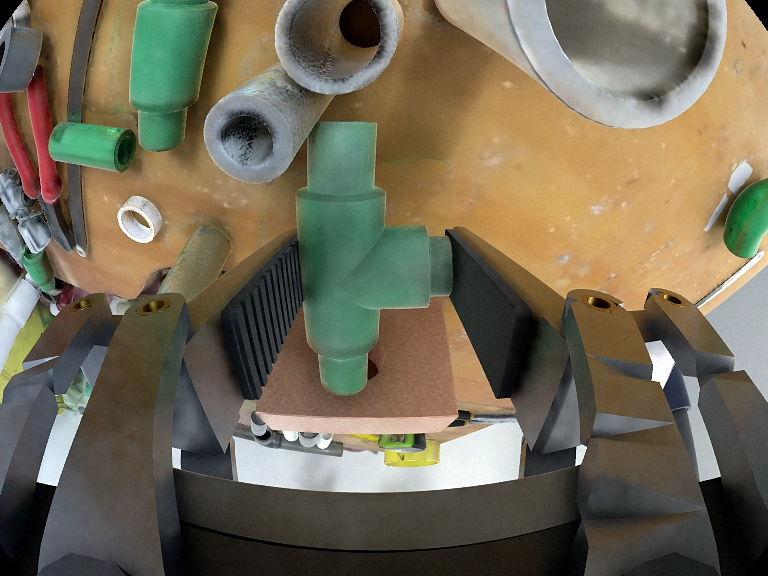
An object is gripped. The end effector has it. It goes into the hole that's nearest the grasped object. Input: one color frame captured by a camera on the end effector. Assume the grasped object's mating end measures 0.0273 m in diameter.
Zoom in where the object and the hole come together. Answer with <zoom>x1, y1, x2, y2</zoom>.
<zoom>80, 140, 490, 550</zoom>
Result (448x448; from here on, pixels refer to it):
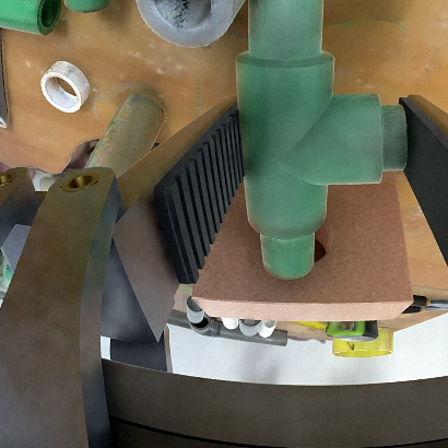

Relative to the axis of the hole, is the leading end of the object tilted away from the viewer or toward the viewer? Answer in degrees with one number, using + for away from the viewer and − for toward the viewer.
-22

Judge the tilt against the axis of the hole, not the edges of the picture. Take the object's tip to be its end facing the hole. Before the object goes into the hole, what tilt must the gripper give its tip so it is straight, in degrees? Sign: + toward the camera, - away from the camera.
-22°

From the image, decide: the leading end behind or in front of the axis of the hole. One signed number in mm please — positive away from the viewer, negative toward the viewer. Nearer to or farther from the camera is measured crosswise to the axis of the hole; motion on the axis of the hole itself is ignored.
-15

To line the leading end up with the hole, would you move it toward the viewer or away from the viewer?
away

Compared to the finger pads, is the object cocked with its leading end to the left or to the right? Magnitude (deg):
left, 2°
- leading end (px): (288, 261)
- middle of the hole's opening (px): (298, 233)
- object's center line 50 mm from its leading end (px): (283, 148)
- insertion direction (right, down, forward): [-0.09, 0.61, 0.78]
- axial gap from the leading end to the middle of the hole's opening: 6 mm
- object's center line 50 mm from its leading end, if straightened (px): (285, 192)
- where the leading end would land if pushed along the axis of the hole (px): (288, 266)
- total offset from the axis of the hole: 16 mm
